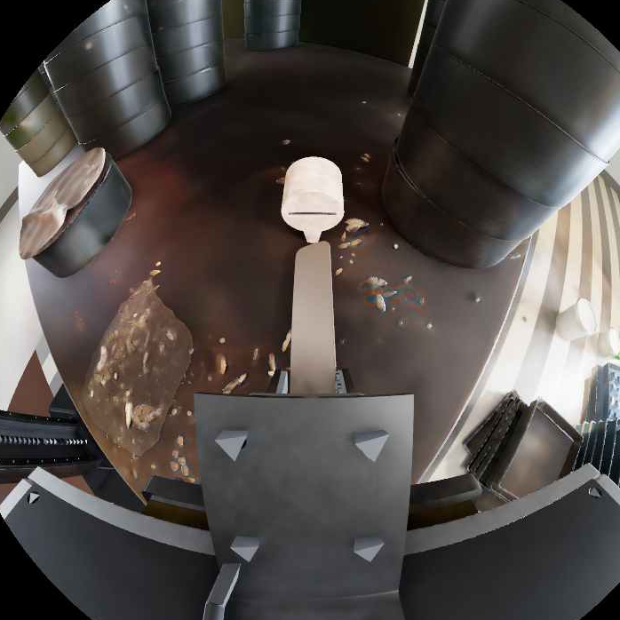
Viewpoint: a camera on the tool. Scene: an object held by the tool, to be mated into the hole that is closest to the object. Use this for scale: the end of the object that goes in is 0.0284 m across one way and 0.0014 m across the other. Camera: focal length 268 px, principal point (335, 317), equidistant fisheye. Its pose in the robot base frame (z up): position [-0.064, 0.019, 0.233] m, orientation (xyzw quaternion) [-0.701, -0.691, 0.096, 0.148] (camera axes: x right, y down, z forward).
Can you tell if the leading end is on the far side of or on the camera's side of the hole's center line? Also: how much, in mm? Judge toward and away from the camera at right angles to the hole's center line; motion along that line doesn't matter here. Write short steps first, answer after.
Leading end at (312, 244), hole at (312, 213)
Gap along the axis ≈ 15.7 mm
Pushed straight in, it lands at (312, 228)
Its miss has a component of 15.0 px away from the camera
Scale that way ≈ 0.84 px/mm
Offset = 15.0 / 0.84 = 17.9 mm
So: 17.9 mm to the far side
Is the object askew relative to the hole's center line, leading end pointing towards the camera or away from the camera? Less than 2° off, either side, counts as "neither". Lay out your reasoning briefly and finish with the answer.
If it were straight, the object would be seen about 55° from end-on
It's seen about 48° from end-on
Its rear end leans 55 - 48 = 7° towards the camera, so its leading end points away from the camera
So: away
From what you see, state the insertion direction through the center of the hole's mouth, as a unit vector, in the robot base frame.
[-1.00, 0.00, 0.00]
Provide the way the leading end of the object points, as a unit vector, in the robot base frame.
[-0.99, 0.00, -0.12]
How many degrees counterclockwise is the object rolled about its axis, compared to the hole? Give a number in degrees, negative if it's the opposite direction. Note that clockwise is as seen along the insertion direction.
+26
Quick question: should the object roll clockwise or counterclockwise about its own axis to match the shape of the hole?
clockwise
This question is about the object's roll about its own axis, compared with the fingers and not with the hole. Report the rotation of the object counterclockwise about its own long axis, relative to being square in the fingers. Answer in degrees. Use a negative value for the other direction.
+26
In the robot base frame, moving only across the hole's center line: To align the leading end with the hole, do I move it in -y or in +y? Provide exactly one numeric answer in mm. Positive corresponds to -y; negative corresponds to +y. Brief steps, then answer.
Move right ≈ -0.5 mm, along [0.00, 1.00, -0.02]
Move away from the camera ≈ -17.9 mm, along [0.00, -0.02, -1.00]
y: -0.5 × 1.0 + -17.9 × -0.02 = -0.1 mm
So: +0.1
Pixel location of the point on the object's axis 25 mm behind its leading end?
(312, 270)
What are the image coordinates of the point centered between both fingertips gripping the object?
(311, 379)
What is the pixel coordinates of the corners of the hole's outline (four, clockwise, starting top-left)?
(292, 212), (332, 212), (332, 214), (292, 214)
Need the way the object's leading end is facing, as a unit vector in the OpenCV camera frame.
[-0.04, -0.89, 0.45]
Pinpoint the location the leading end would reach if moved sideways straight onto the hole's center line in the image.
(312, 229)
